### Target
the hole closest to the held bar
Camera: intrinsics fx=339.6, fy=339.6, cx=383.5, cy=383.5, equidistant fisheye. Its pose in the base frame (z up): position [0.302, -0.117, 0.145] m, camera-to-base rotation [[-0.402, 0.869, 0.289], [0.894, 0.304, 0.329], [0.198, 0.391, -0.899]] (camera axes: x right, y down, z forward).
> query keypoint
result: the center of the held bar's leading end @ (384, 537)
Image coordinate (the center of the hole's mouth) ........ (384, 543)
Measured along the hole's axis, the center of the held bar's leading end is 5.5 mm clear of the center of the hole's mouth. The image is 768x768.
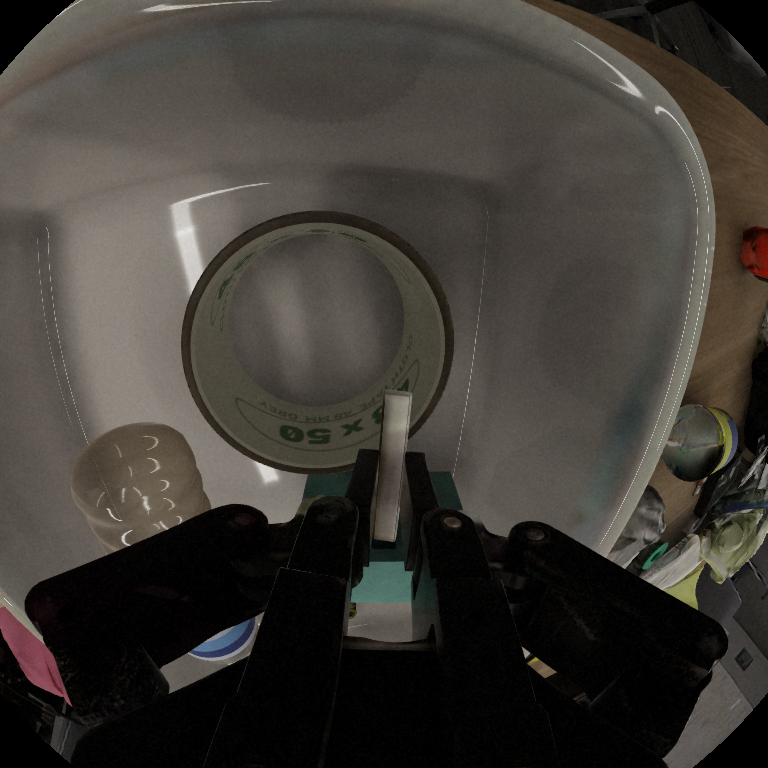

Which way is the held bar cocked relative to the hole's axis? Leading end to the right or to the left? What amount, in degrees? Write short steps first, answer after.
Leading end at (384, 537)
50 mm back along its center line: (395, 419)
If it were straight, that would be at (392, 428)
The difference has a component of 2.1 px to the right
At about 3.18 px/mm, that's 2.1 / 3.18 = 0.7 mm
Its tail end leans asin(0.7 / 50) = 1° that way, so its leading end points to the left
=> left, 1 deg

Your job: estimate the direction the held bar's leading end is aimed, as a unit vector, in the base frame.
[0.94, 0.31, 0.12]

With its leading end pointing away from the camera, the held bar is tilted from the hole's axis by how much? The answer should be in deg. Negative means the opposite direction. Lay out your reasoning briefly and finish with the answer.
Leading end at (384, 537)
50 mm back along its center line: (395, 419)
If it were straight, that would be at (392, 428)
The difference has a component of 10.2 px further from the camera
At about 1.56 px/mm, that's 10.2 / 1.56 = 6.5 mm
Its tail end leans asin(6.5 / 50) = 7° that way, so its leading end points nearer to the camera
=> -7

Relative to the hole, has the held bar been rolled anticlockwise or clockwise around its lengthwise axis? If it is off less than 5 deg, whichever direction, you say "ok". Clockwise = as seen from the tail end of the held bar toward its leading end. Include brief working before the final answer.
Across its leading end, its midline runs from (372, 535) to (395, 538)
Matched to the hole, that would run from (372, 537) to (395, 537)
So it's rolled about 11° clockwise
=> clockwise

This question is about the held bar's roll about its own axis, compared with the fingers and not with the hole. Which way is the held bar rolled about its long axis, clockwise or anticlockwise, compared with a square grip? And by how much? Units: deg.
clockwise, 6 deg

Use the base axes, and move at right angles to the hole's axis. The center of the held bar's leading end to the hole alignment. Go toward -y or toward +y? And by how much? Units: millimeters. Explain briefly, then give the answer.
Move to the right ≈ 0.2 mm, along [-0.35, 0.90, 0.26]
Move further from the camera ≈ 1.6 mm, along [-0.09, 0.24, -0.97]
y: 0.2 × 0.9 + 1.6 × 0.24 = 0.6 mm
=> +y, 0.6 mm

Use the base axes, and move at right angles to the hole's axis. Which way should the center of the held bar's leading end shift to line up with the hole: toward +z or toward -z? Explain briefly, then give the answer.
Move to the right ≈ 0.2 mm, along [-0.35, 0.90, 0.26]
Move further from the camera ≈ 1.6 mm, along [-0.09, 0.24, -0.97]
z: 0.2 × 0.26 + 1.6 × -0.97 = -1.5 mm
=> -z

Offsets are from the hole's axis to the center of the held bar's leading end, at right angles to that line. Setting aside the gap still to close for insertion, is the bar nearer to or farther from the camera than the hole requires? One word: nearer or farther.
nearer

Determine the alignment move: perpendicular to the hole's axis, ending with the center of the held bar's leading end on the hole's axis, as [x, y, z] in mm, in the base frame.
[-0.2, 0.6, -1.5]

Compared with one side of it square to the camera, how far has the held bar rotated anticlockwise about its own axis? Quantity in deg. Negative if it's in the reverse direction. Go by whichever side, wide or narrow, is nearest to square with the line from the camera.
-4
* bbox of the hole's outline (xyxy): [371, 537, 397, 548]
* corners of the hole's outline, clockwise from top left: (371, 537), (396, 537), (397, 548), (371, 548)
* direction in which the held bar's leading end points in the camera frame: [-0.07, 0.96, 0.26]
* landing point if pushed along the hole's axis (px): (383, 546)
